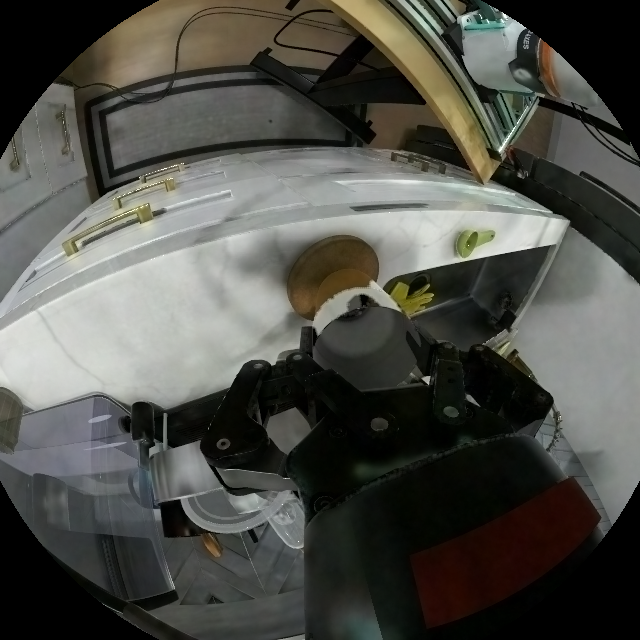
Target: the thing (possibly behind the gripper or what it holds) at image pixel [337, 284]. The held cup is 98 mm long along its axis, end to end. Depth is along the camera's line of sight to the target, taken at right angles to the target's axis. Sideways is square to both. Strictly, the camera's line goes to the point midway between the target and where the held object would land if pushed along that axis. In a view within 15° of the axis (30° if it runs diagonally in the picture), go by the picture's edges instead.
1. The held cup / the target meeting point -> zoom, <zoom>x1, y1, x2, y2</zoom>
<zoom>250, 150, 460, 360</zoom>
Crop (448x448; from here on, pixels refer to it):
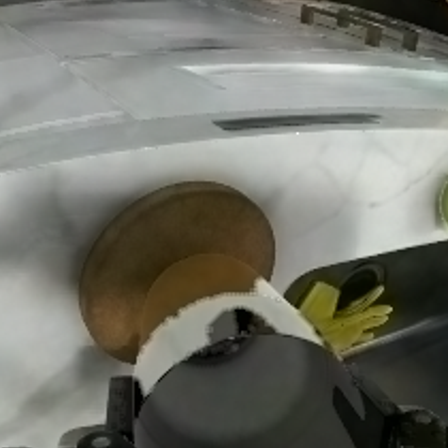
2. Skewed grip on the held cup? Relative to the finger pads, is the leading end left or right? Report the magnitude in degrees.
1° right
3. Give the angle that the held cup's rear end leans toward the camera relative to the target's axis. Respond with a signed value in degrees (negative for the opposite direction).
25
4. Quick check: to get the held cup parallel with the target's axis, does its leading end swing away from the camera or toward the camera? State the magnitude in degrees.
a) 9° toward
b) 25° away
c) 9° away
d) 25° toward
d
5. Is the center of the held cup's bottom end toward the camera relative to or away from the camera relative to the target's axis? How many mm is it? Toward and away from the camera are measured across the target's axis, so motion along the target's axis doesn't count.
0.2 mm toward
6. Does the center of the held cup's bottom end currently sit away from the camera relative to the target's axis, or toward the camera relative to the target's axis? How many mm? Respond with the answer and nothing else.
0.2 mm toward
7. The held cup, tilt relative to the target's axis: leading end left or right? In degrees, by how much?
7° right
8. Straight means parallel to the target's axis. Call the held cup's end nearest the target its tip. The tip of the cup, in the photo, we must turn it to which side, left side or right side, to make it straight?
left
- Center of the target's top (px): (187, 287)
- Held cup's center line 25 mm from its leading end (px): (214, 333)
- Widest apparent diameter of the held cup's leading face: 107 px
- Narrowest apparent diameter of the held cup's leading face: 98 px
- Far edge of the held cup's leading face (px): (232, 349)
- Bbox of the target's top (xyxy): [84, 190, 276, 367]
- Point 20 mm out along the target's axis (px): (207, 312)
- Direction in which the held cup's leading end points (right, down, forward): [-0.04, -0.47, 0.88]
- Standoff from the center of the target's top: 18.6 mm
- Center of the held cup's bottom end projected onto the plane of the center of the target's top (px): (187, 286)
